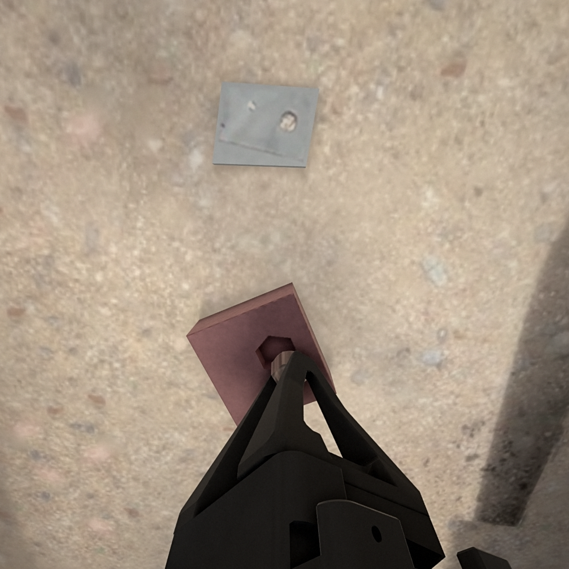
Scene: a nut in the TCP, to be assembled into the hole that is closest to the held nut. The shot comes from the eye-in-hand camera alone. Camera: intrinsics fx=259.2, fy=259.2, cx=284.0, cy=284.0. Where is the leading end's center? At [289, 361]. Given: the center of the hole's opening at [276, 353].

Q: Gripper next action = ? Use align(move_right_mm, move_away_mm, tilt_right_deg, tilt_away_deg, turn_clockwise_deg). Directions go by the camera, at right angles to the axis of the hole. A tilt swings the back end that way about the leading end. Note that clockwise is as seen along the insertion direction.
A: align(-7.8, -3.4, -2, -15, 0)
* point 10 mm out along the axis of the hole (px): [276, 362]
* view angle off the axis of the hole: 30°
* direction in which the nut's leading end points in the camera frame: [-0.03, -0.50, 0.87]
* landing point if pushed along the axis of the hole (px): [289, 358]
